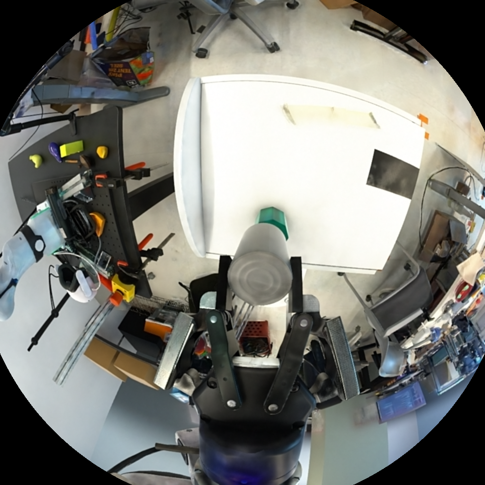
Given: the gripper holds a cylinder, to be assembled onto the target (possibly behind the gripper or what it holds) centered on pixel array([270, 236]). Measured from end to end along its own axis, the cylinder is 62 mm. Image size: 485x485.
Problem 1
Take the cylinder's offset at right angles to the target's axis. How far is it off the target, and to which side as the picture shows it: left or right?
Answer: 6.6 mm to the left
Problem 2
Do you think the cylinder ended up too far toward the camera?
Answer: Yes
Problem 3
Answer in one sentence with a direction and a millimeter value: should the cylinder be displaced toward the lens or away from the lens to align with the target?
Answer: It should be displaced 8.3 mm away from the lens.
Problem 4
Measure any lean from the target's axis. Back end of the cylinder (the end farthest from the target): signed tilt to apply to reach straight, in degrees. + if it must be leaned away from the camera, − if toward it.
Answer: 9°
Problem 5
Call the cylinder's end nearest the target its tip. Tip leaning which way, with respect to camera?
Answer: Away from the camera.
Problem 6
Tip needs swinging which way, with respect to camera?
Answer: Toward the camera.
